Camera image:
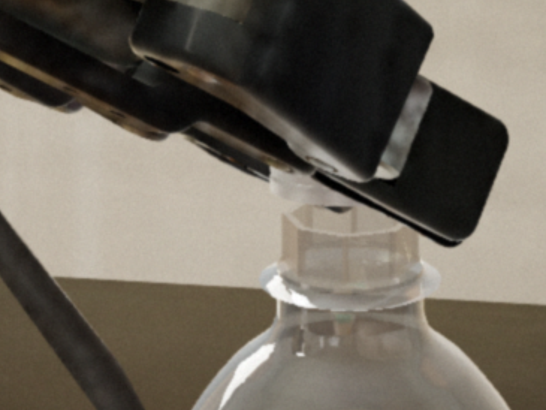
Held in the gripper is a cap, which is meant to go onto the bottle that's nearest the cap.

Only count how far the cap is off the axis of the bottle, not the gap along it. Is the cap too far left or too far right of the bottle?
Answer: right
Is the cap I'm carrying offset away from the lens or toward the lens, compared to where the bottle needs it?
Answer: It's offset toward the lens.
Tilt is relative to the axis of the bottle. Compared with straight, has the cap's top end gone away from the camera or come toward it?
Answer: Away
